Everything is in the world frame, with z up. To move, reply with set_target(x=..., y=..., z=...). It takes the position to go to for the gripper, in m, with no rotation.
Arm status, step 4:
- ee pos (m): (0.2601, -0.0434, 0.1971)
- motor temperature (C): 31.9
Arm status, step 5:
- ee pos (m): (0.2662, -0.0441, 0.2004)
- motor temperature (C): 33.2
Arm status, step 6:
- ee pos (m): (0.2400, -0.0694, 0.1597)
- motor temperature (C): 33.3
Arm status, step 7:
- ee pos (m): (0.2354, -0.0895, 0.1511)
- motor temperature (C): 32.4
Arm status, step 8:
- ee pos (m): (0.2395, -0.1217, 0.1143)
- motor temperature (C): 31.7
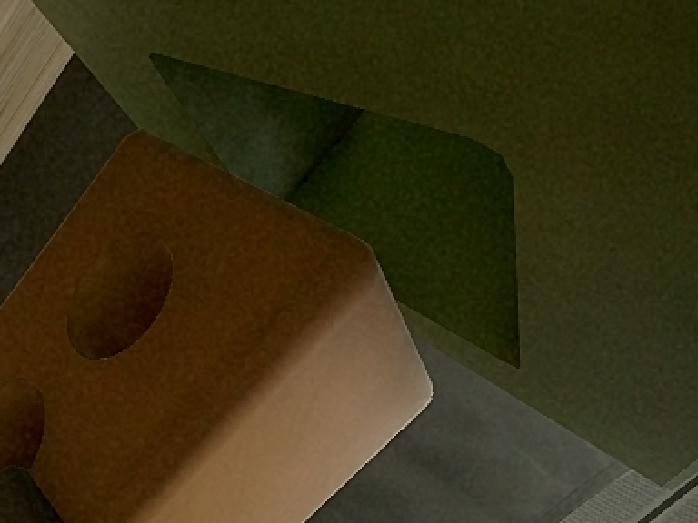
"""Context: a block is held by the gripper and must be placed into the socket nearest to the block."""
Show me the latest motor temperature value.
31.7 C
